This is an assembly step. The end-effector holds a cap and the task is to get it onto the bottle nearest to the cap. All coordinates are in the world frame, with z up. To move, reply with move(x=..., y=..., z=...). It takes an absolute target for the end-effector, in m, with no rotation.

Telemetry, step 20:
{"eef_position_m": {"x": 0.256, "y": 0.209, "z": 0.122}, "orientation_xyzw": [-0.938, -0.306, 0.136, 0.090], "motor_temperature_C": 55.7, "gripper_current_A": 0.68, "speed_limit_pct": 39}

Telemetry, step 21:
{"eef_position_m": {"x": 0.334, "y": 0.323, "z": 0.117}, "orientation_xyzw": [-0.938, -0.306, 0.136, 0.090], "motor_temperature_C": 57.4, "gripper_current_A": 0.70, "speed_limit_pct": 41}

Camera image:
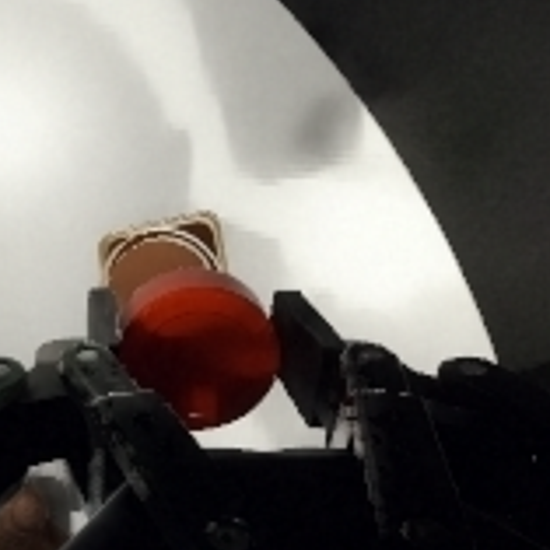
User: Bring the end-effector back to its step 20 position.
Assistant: move(x=0.256, y=0.209, z=0.122)
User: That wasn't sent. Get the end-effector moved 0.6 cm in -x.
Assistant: move(x=0.328, y=0.323, z=0.117)
